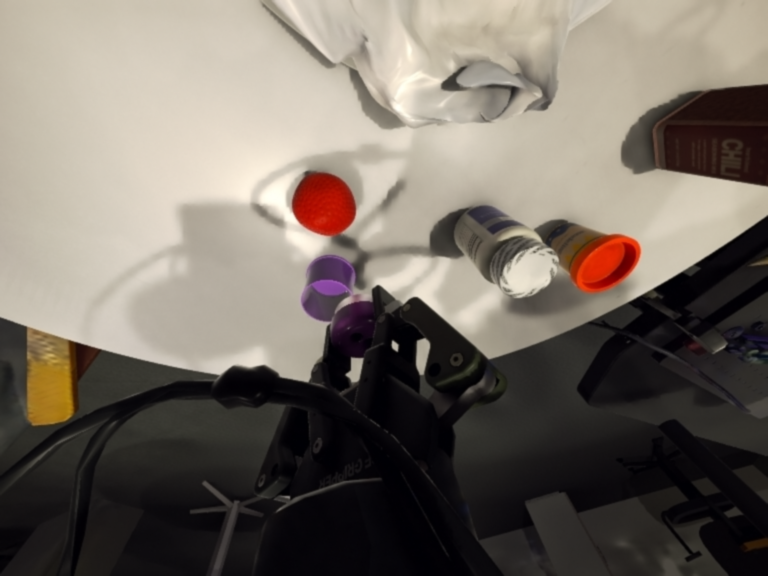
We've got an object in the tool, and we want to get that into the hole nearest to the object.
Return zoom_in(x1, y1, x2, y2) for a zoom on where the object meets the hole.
zoom_in(280, 160, 460, 340)
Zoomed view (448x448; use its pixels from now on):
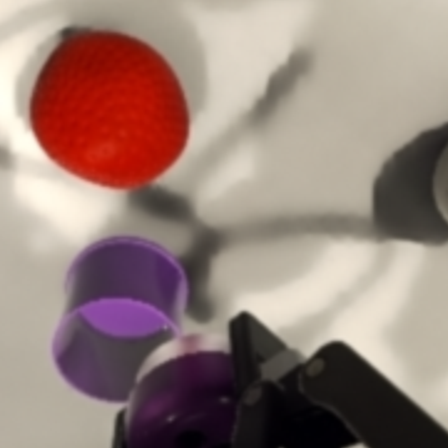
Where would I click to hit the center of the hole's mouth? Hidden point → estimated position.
(119, 353)
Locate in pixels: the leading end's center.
(200, 383)
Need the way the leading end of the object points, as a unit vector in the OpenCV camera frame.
[-0.16, -0.59, 0.79]
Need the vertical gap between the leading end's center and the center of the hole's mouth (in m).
0.0196 m
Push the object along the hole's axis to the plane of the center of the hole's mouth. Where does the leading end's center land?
(199, 347)
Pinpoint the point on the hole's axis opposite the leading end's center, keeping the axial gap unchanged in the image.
(114, 390)
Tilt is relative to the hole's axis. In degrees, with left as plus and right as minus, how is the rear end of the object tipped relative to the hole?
-4°
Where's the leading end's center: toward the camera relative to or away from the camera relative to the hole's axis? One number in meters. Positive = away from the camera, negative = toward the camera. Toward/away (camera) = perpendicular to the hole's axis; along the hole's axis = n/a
-0.0038
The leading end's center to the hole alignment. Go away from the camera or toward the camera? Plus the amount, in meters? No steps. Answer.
away, 0.0038 m
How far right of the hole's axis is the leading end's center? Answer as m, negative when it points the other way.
0.0264
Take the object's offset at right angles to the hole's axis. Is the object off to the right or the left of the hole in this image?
The right
